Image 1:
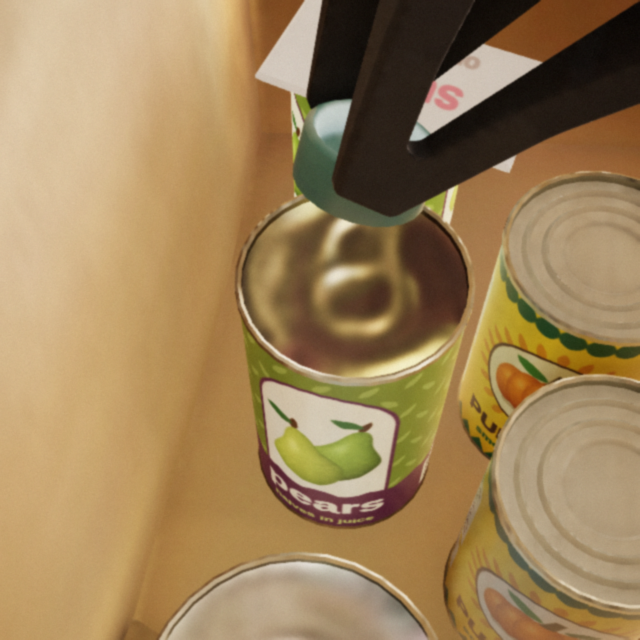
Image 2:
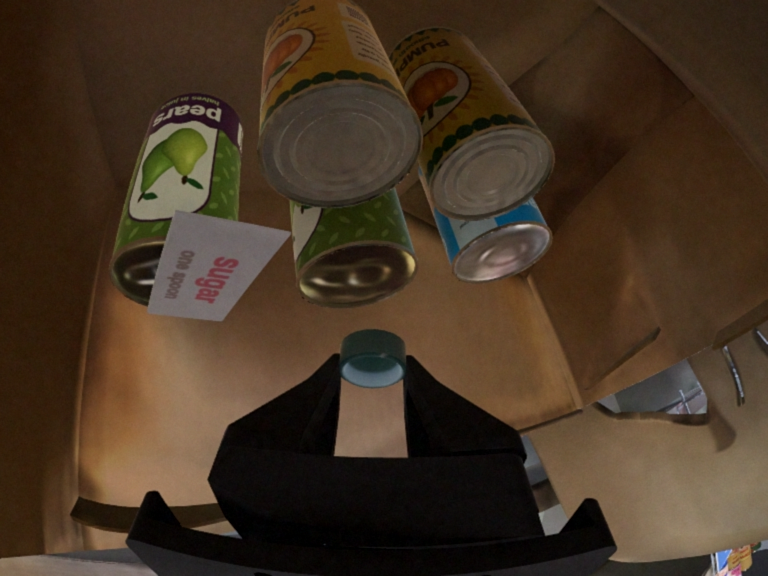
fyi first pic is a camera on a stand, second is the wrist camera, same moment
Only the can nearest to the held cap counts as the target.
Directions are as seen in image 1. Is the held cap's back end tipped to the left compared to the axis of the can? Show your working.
Leading end at (359, 183)
10 mm back along its center line: (372, 142)
If it were straight, that would be at (361, 149)
The difference has a component of 10.9 px to the right
At about 5.12 px/mm, that's 10.9 / 5.12 = 2.1 mm
Its back end leans asin(2.1 / 10) = 12° that way, so its leading end points to the left
=> no

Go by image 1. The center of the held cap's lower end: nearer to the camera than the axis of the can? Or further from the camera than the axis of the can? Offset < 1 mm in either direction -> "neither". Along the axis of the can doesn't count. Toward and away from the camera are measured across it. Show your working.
Image 1: leading end at (359, 183), can at (354, 280)
Image 2: leading end at (373, 349), can at (357, 277)
Let g be the gap along the axis, d the offset away from image 1's camera, and s the offset to the right in image 1
s ≈ -0.3 mm
In image 1 it looks 19.8 mm out along the axis: 0.57 g + 0.82 d = 19.8
In image 2 it looks 30.9 mm out along the axis: 0.87 g - 0.16 d - 0.47 s = 30.9
Solving: g = 35.3 mm, d = -0.4 mm
=> neither

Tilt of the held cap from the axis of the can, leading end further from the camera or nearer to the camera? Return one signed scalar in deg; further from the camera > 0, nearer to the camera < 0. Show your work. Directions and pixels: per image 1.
Leading end at (359, 183)
10 mm back along its center line: (372, 142)
If it were straight, that would be at (361, 149)
The difference has a component of 10.1 px further from the camera
At about 3.78 px/mm, that's 10.1 / 3.78 = 2.7 mm
Its back end leans asin(2.7 / 10) = 16° that way, so its leading end points nearer to the camera
=> -16

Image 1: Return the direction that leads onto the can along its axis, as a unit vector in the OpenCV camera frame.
[0.00, 0.53, 0.85]

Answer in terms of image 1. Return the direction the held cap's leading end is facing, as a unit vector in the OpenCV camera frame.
[-0.23, 0.71, 0.66]

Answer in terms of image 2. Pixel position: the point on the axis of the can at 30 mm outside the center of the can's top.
(370, 337)

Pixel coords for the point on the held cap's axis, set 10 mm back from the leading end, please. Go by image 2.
(372, 369)

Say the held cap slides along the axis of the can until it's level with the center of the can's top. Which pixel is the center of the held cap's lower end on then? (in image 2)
(358, 277)

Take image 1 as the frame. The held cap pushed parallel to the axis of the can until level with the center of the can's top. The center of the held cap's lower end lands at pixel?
(353, 282)
